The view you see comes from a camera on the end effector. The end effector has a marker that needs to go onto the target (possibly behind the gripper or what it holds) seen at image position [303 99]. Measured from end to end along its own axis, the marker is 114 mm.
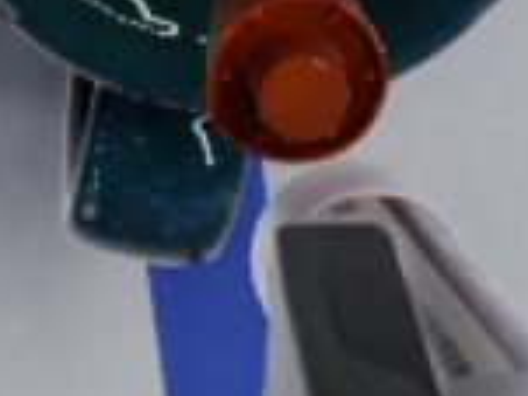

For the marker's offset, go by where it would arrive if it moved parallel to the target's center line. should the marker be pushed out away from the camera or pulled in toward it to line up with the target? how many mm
pulled in toward the camera, 6.4 mm
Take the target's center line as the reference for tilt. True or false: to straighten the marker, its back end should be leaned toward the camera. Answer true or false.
false
